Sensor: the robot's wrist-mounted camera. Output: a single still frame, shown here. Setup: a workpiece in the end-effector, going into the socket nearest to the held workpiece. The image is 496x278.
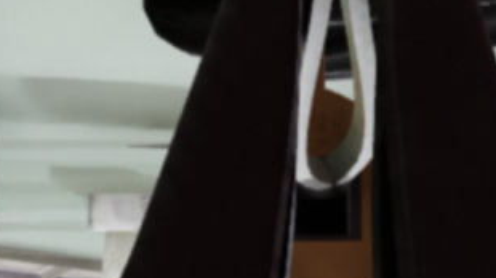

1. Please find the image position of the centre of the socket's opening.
(284,198)
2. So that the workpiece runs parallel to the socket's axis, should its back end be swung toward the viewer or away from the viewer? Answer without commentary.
Toward
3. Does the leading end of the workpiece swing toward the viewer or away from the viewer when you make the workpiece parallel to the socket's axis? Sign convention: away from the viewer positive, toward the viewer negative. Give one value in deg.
7.2
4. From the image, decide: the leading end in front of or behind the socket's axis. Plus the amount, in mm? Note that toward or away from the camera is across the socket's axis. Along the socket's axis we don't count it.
0 mm
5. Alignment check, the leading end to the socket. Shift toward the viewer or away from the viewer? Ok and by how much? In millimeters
0 mm
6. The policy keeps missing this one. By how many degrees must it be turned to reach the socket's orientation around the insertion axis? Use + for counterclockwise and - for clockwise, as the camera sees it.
-18.4°
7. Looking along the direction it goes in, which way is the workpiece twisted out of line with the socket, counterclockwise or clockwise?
It's twisted 18.4° counterclockwise out of line.
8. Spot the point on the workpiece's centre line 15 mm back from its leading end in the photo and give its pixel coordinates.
(330,98)
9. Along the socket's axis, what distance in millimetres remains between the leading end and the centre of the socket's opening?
8 mm
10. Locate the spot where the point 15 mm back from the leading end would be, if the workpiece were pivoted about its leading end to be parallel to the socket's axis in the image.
(330,118)
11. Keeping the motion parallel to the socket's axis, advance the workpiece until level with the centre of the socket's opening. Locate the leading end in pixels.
(328,195)
